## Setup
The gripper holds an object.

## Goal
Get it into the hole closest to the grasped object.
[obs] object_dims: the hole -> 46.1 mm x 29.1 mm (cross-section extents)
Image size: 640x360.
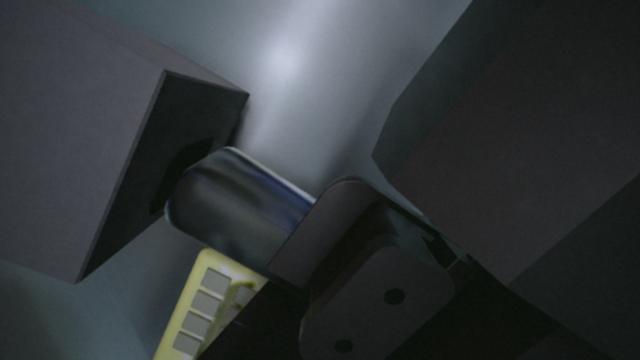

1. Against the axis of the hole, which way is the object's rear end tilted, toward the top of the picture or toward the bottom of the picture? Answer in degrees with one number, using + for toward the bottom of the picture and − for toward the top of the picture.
+5.3
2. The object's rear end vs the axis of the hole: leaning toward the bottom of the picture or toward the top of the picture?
Down
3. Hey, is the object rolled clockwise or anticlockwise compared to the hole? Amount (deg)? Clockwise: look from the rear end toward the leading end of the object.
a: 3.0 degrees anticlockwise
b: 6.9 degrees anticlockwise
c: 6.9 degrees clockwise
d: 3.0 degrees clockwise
b
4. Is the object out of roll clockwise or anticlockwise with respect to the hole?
Anticlockwise
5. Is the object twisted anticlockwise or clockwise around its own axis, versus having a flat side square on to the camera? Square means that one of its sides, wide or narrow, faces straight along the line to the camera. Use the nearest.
Anticlockwise
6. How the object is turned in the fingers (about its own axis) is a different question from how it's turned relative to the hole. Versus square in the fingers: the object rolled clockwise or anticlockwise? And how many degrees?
Anticlockwise, 0.2 degrees
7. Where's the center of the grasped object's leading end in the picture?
[194, 173]
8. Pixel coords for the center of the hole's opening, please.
[186, 171]
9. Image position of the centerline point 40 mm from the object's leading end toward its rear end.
[274, 222]
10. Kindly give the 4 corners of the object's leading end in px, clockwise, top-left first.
[181, 168], [221, 144], [202, 177], [157, 212]
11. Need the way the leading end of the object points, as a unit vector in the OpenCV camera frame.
[-0.82, -0.54, -0.18]
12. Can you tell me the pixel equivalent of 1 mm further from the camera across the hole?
0.6
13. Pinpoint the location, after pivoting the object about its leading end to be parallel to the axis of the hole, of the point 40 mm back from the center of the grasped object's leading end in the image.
[278, 215]
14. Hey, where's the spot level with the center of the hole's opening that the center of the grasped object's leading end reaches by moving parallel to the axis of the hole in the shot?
[186, 170]
